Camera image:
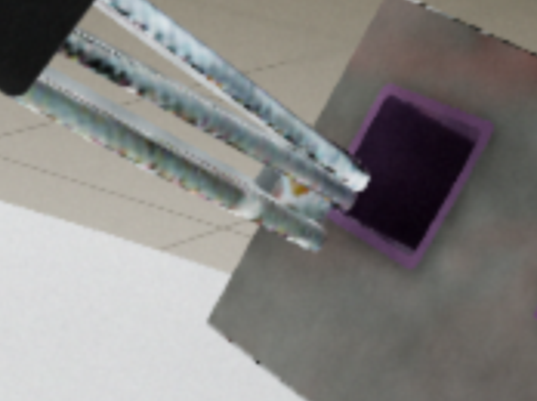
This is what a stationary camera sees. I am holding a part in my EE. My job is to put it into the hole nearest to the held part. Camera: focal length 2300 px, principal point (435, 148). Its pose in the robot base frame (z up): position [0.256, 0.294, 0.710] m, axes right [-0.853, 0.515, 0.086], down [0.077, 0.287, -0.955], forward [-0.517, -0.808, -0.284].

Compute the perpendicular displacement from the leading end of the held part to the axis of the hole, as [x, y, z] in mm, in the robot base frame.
[-2.3, 1.6, 4.1]

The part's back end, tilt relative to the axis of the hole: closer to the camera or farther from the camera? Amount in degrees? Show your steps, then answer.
If it were straight, the part would be seen about 55° from end-on
It's seen about 51° from end-on
Its back end leans 55 - 51 = 4° closer to the camera, so its leading end points farther from the camera
Answer: 4 degrees closer

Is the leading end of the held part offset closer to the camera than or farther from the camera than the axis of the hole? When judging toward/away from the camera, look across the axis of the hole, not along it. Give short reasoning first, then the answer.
Leading end at (337, 204), hole at (402, 168)
Gap along the axis ≈ 2.5 mm
Pushed straight in, it lands at (361, 216)
Its miss has a component of 14.0 px farther from the camera
Scale that way ≈ 7.72 px/mm
Offset = 14.0 / 7.72 = 1.8 mm
Answer: farther

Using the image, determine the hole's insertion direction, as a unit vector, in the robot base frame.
[-0.88, 0.00, -0.48]

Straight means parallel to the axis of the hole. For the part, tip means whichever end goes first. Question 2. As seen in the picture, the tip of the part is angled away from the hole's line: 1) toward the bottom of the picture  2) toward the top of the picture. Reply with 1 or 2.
1

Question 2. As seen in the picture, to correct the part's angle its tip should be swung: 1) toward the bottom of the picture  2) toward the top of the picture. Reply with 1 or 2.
2

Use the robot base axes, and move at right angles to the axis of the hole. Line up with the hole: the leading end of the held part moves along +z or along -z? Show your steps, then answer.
Move down in the image ≈ -4.6 mm, along [0.48, 0.04, -0.88]
Move farther from the camera ≈ -1.8 mm, along [0.02, -1.00, -0.03]
z: -4.6 × -0.88 + -1.8 × -0.03 = 4.1 mm
Answer: +z

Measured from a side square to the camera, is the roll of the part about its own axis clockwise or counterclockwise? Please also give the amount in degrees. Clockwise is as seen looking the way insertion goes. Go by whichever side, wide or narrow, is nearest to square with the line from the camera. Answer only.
4 degrees clockwise

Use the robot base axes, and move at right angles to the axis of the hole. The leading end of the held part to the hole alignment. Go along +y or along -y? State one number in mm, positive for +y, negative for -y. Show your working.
Move down in the image ≈ -4.6 mm, along [0.48, 0.04, -0.88]
Move farther from the camera ≈ -1.8 mm, along [0.02, -1.00, -0.03]
y: -4.6 × 0.04 + -1.8 × -1.0 = 1.6 mm
Answer: 1.6

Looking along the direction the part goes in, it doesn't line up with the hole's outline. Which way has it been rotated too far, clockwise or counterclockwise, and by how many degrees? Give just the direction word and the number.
clockwise 4

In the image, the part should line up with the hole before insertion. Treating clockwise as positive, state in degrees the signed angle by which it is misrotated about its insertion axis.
+4°

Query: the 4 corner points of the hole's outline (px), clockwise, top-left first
(392, 85), (483, 131), (413, 258), (326, 204)

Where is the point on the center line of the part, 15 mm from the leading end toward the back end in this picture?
(197, 116)

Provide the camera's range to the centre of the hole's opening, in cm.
17.2 cm

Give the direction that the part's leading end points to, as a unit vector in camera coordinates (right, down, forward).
[0.63, 0.43, 0.65]

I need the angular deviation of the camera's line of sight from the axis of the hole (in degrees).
54

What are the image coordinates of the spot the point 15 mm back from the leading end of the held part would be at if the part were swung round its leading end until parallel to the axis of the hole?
(183, 125)
